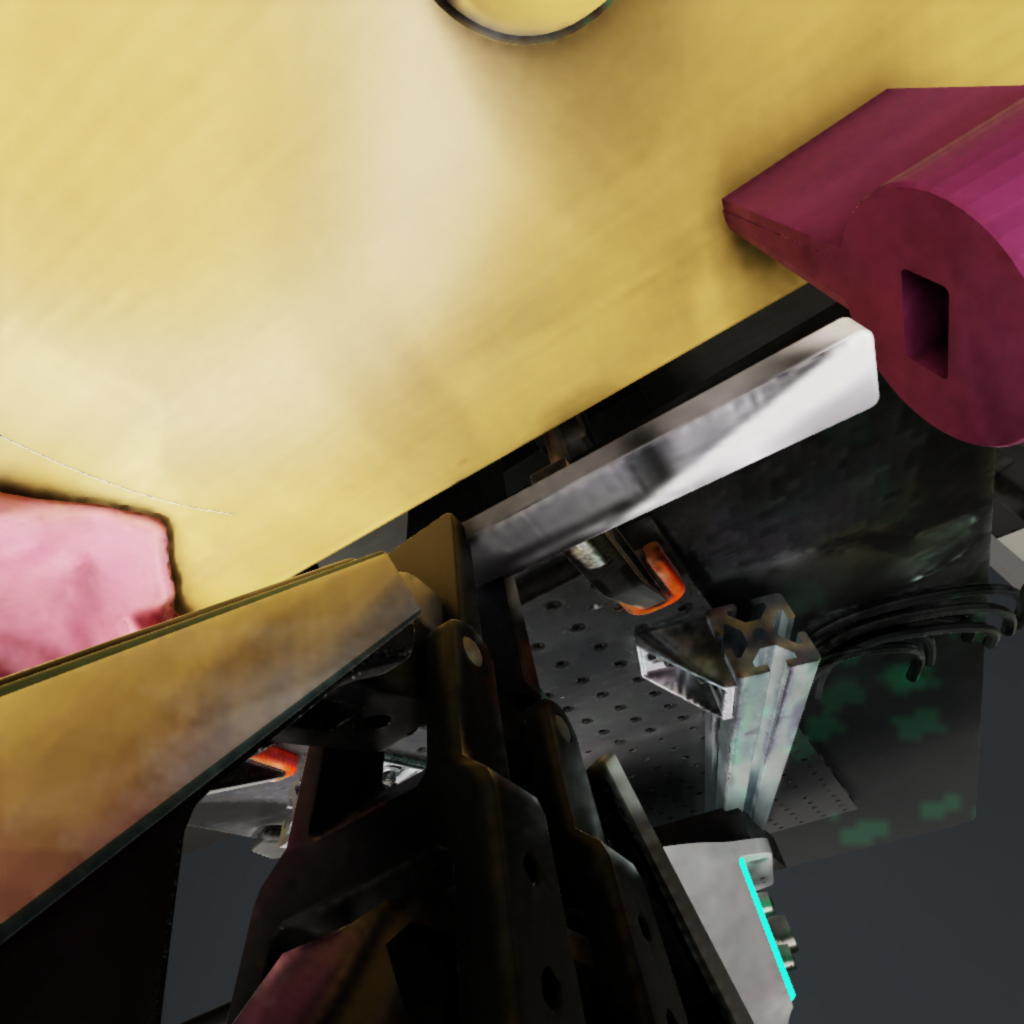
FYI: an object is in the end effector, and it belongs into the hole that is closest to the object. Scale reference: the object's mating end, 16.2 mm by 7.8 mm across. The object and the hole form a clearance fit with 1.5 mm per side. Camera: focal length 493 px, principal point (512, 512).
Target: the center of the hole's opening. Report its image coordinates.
(924, 325)
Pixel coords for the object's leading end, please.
(869, 356)
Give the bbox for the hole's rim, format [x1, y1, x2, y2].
[900, 267, 949, 381]
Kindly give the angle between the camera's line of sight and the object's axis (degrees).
72 degrees
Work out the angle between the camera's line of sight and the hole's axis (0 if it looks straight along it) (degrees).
65 degrees
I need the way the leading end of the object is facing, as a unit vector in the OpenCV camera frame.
[0.83, -0.43, -0.35]
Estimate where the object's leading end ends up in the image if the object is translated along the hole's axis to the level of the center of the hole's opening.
(931, 323)
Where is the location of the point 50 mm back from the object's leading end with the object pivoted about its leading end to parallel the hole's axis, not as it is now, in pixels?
(613, 489)
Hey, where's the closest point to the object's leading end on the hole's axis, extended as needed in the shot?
(863, 357)
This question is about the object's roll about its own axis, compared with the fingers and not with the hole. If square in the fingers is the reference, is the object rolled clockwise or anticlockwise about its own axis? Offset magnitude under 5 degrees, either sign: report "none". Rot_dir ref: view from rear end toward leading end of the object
none
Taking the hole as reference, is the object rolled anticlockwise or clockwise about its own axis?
anticlockwise
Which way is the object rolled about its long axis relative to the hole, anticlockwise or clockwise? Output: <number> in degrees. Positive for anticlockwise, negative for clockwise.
5
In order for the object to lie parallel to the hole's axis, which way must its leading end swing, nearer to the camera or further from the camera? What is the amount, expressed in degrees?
further, 3 degrees
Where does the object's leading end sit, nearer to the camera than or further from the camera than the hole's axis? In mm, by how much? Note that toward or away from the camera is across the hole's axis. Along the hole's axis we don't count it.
nearer, 2.1 mm
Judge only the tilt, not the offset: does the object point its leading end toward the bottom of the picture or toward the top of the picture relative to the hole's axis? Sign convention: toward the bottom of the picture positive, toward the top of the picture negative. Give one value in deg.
1
